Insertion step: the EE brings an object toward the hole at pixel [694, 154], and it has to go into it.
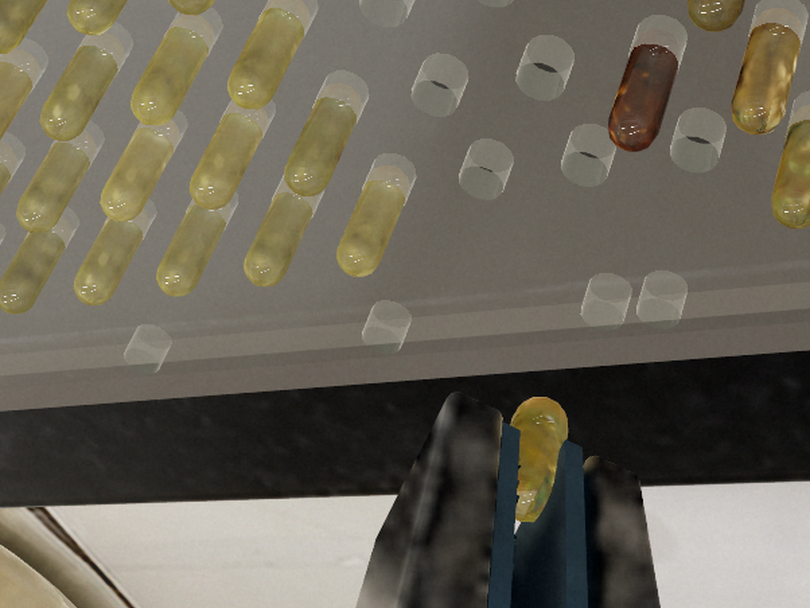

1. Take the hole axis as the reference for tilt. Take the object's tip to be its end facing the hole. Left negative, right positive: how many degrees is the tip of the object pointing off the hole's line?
-4°

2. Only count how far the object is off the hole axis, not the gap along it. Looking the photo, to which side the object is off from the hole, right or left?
Left

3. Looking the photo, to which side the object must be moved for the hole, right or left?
Right

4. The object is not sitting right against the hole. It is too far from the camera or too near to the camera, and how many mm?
Too near to the camera, by 5.4 mm.

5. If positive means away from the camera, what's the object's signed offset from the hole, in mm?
-5.4 mm

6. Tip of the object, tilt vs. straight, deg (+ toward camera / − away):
-23°
